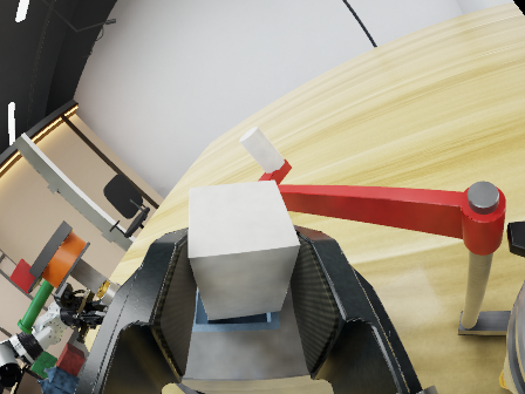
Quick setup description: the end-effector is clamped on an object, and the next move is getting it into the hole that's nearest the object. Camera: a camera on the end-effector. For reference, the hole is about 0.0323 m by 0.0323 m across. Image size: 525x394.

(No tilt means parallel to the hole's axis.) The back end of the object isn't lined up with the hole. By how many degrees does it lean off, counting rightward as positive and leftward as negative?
+2.8°
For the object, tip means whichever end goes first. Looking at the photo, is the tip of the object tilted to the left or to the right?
To the left.
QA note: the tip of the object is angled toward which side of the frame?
Left
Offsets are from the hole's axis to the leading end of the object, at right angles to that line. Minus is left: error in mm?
3.7 mm
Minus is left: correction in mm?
-3.7 mm
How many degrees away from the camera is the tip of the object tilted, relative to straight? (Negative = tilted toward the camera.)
2.5°
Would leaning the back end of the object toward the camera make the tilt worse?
Yes
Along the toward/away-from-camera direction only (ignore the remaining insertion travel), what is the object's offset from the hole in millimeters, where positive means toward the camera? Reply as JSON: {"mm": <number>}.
{"mm": -1.3}
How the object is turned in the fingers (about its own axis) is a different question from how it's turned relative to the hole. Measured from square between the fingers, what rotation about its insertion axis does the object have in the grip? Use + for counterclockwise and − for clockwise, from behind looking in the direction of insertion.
6.8°
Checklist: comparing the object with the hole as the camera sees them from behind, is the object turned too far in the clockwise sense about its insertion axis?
No
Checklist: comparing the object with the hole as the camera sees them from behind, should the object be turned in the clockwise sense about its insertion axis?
Yes
